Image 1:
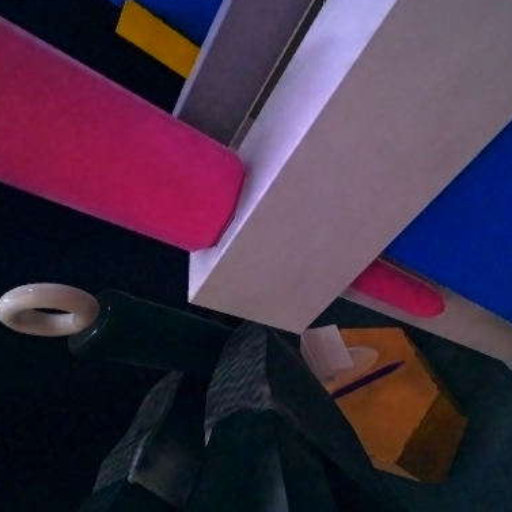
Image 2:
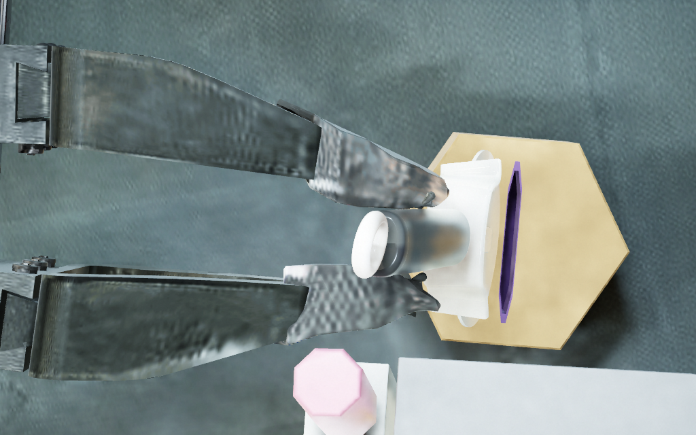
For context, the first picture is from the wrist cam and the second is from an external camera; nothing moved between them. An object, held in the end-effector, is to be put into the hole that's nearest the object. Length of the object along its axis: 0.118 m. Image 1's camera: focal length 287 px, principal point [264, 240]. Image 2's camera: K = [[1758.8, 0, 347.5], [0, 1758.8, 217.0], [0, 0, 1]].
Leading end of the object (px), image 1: [346, 381]
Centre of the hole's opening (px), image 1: [362, 382]
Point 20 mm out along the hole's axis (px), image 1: [340, 362]
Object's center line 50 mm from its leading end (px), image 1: [280, 365]
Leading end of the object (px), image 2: [497, 236]
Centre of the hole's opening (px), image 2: [510, 242]
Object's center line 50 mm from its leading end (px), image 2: [447, 242]
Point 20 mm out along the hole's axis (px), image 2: [517, 248]
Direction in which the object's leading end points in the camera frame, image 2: [0.30, -0.01, 0.95]
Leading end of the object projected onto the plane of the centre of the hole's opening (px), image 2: [492, 232]
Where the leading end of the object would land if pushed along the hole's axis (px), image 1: [362, 394]

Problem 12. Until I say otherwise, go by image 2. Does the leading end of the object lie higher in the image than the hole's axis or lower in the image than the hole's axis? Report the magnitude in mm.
Higher, 2.6 mm

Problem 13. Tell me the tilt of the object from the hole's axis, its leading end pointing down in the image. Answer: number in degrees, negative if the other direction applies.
3

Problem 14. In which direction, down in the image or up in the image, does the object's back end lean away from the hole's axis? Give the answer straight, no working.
Up

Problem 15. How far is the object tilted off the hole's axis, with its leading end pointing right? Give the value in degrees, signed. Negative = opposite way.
17

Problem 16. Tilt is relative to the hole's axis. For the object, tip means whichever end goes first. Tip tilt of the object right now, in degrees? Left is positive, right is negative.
-17°

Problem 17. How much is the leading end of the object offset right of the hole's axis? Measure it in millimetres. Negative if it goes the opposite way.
-4.6

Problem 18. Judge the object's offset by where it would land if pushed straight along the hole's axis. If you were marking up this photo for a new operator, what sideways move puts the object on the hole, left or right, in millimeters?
Right, 4.6 mm
